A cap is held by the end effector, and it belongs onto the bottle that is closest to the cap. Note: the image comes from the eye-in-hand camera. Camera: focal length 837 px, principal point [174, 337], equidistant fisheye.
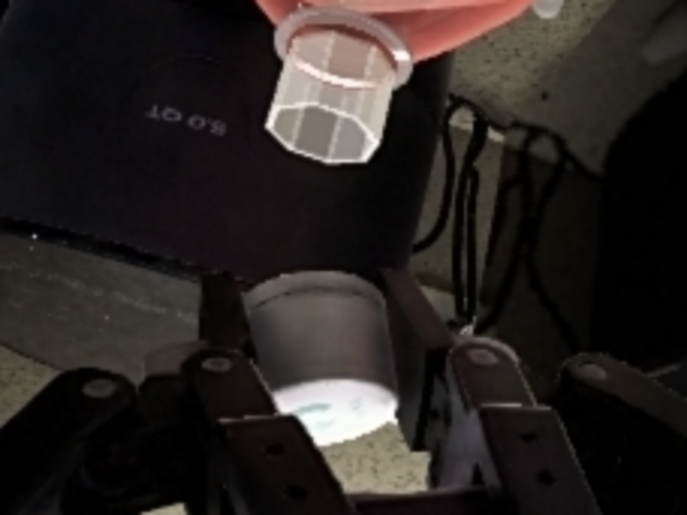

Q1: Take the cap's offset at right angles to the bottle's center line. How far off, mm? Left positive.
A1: -6.8 mm
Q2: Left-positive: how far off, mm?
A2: -6.8 mm
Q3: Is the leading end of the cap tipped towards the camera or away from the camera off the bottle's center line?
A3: Away
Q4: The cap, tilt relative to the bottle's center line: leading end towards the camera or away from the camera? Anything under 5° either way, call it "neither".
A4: Away
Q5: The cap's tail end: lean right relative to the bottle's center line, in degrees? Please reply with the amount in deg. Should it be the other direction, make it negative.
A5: +19.0
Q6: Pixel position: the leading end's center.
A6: [308, 313]
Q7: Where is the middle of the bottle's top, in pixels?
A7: [321, 134]
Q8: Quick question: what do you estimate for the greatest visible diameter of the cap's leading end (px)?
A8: 153 px
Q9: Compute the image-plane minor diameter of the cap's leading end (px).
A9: 81 px
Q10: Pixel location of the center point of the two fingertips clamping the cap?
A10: [302, 314]
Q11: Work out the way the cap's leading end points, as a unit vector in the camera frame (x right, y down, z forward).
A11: [-0.04, -0.86, 0.51]
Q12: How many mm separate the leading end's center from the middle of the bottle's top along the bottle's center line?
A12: 41.1 mm
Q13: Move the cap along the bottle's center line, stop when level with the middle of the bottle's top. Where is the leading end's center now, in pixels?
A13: [352, 140]
